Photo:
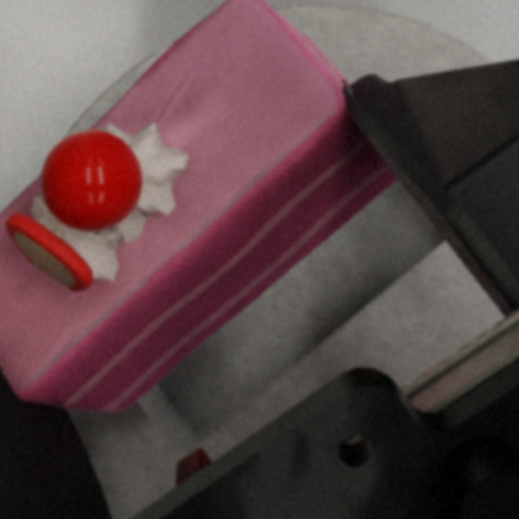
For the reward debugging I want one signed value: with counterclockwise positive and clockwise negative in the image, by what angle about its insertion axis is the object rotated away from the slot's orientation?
-2.1°
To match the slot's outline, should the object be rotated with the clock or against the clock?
against
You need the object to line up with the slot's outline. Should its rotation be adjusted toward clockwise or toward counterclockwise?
It should be adjusted toward counterclockwise.
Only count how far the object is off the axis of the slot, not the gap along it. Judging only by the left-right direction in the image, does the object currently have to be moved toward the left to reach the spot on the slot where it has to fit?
No
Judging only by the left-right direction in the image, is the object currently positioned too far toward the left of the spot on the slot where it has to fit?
Yes
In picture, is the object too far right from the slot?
No
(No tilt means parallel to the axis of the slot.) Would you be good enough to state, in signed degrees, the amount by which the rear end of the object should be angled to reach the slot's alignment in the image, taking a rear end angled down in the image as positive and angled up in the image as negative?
-8.6°
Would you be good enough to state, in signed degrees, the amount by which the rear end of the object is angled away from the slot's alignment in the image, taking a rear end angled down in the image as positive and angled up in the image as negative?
+8.6°
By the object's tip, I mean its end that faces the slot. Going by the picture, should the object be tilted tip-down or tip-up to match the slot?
tip-down
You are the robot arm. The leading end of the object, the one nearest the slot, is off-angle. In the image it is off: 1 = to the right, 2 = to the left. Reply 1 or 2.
1
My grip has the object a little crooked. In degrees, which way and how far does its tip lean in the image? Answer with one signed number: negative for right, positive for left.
-4.0°
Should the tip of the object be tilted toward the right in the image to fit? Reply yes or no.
no
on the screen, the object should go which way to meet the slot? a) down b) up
a
